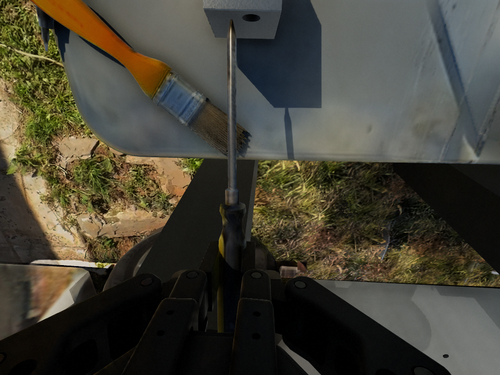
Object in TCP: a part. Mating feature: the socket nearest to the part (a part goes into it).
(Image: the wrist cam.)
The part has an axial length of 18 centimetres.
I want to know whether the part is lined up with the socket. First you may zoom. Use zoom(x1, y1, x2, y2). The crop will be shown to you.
zoom(180, 0, 280, 100)
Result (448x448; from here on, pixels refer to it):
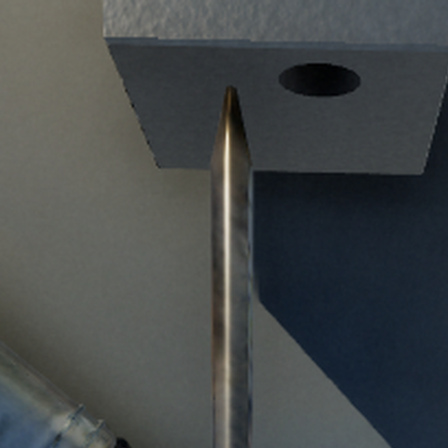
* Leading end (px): x=231, y=88
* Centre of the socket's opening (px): x=319, y=80
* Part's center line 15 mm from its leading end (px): x=230, y=238
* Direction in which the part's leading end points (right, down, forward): [0.02, -0.98, -0.21]
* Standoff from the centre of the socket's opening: 0.0021 m
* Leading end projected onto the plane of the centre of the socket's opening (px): x=231, y=66
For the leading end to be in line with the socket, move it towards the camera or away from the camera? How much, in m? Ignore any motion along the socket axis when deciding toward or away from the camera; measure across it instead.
0.0028 m away
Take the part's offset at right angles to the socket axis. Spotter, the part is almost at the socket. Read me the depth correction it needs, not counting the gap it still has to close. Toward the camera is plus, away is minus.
-2.8 mm
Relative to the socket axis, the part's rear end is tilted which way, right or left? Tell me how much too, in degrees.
0°
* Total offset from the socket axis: 0.0100 m
